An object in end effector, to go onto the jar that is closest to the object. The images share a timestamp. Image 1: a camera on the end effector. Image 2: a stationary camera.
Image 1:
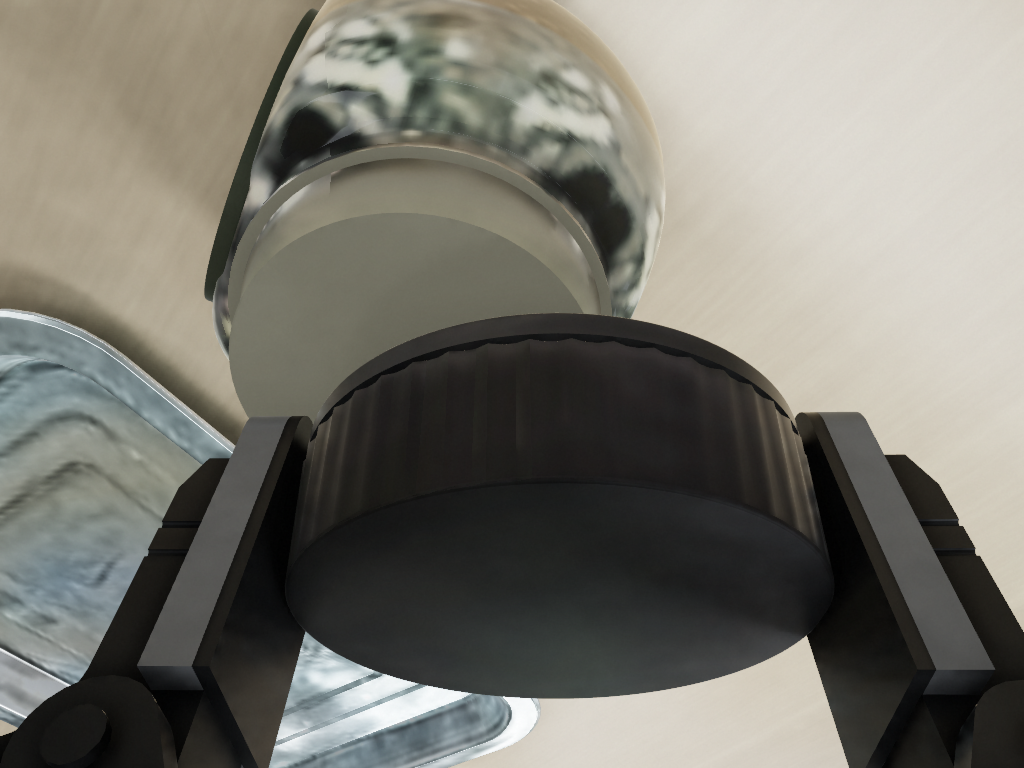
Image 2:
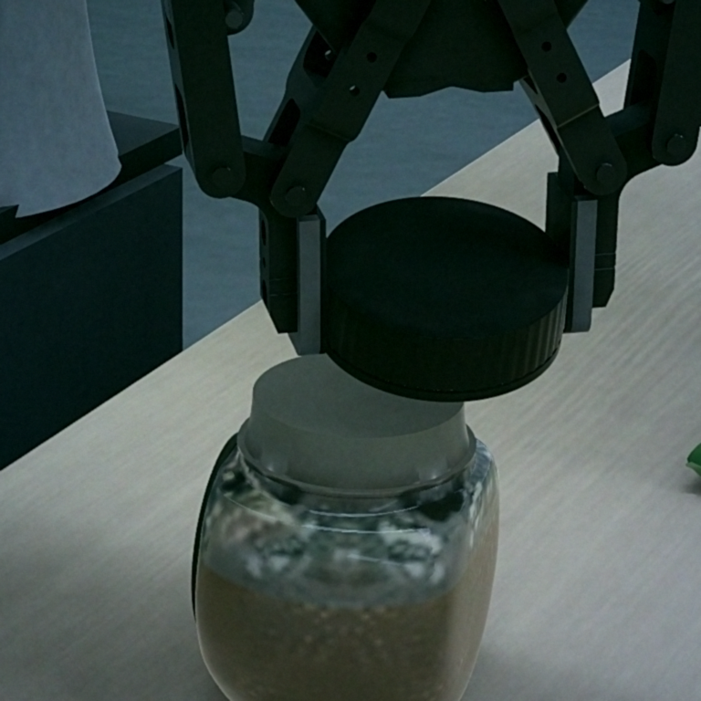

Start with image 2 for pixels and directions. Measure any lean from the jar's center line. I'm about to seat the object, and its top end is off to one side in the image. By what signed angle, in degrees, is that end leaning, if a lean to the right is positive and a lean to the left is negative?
2°
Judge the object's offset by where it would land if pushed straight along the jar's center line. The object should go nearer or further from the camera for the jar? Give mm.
Nearer, 2.3 mm.
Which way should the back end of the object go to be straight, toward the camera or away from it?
Away from the camera, by 14°.
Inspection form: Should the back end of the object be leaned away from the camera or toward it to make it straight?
The back end should be leaned 14° away from the camera.
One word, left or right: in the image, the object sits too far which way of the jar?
right
